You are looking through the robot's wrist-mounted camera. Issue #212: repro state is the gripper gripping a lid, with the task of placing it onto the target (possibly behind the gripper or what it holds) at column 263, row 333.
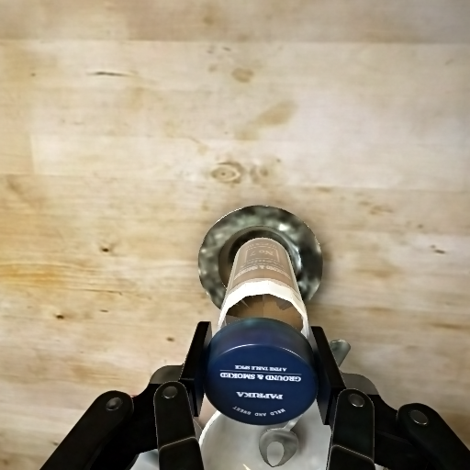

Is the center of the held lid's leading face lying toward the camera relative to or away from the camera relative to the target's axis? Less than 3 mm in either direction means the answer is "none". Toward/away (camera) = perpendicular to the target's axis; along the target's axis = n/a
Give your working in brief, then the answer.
Leading end at (259, 359), target at (263, 333)
Gap along the axis ≈ 6.2 mm
Pushed straight on, it lands at (259, 351)
Its miss has a component of 18.9 px away from the camera
Scale that way ≈ 1.77 px/mm
Offset = 18.9 / 1.77 = 10.7 mm
Answer: away
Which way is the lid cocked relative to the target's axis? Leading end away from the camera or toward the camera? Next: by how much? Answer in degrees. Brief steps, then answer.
If it were straight, the lid would be seen about 37° from end-on
It's seen about 47° from end-on
Its tail end leans 47 - 37 = 10° away from the camera, so its leading end points toward the camera
Answer: toward, 10°
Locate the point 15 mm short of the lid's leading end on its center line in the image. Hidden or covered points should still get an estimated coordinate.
(259, 386)
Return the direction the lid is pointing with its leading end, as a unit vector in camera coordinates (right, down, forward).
[0.07, -0.40, 0.91]
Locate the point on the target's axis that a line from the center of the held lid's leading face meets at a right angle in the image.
(263, 340)
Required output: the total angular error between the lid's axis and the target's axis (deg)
10°
